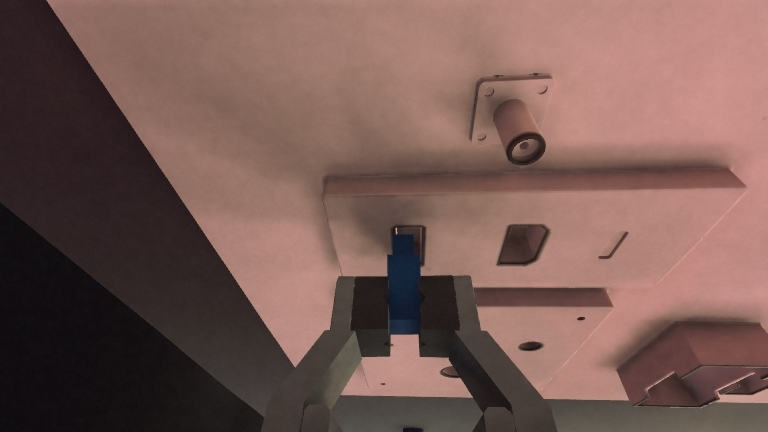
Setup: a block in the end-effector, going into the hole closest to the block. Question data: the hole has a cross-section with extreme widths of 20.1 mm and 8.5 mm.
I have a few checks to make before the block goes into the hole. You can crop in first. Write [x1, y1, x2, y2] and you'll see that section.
[320, 140, 490, 310]
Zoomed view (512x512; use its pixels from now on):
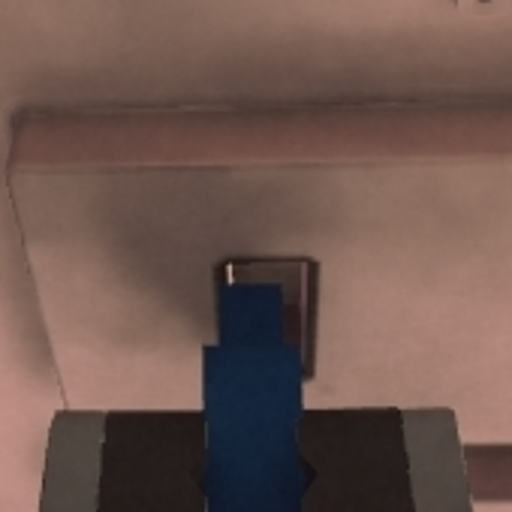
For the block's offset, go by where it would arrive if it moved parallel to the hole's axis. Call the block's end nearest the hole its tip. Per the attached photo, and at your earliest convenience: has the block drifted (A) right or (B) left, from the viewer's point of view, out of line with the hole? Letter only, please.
B
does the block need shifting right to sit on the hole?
yes
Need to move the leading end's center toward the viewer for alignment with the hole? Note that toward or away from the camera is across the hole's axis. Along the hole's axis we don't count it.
no
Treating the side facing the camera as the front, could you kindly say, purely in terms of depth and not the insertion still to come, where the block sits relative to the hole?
In front of it
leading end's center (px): [252, 335]
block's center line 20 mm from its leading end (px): [256, 506]
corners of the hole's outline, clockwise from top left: [226, 264], [309, 263], [305, 375], [232, 376]
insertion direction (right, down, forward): [0.03, -0.73, 0.68]
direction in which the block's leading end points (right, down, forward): [0.02, -0.74, 0.67]
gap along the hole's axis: 3.0 mm
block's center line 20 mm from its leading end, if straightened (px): [254, 505]
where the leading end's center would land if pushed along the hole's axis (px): [252, 313]
